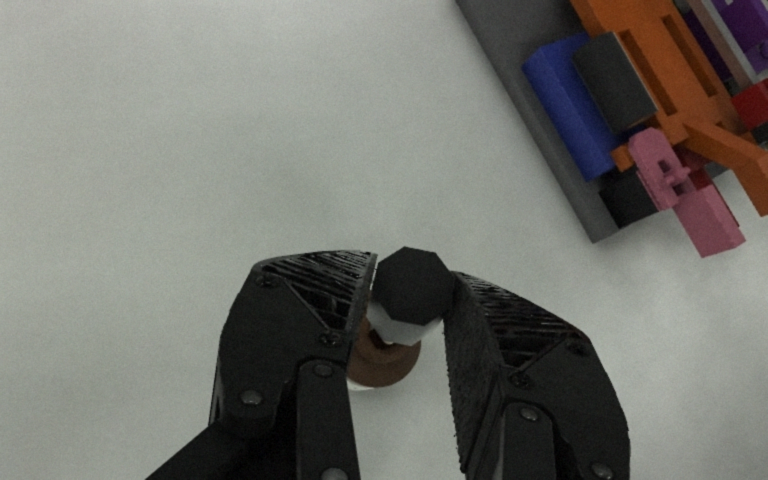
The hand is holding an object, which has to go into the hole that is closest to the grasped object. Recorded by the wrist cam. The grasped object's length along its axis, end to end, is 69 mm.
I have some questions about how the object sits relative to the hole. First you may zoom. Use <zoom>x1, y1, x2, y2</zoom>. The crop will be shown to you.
<zoom>340, 290, 440, 390</zoom>
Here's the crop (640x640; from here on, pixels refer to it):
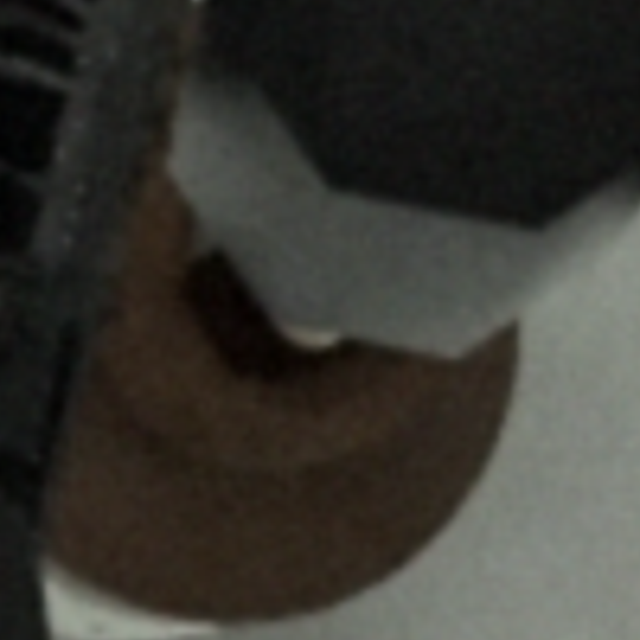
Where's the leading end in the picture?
(309, 316)
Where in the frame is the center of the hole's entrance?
(297, 275)
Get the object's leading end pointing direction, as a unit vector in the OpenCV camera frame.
[-0.10, 0.37, 0.92]
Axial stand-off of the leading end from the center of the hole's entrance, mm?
0.8 mm
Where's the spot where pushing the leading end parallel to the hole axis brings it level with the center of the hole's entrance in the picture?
(305, 318)
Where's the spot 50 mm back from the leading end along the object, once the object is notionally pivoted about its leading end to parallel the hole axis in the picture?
(632, 193)
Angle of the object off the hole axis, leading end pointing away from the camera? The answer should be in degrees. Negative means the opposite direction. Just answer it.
9
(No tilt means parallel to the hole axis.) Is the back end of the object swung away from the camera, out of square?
No
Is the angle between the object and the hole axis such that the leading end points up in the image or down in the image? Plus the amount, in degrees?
Down, 10 degrees
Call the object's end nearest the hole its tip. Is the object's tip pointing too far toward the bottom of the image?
Yes
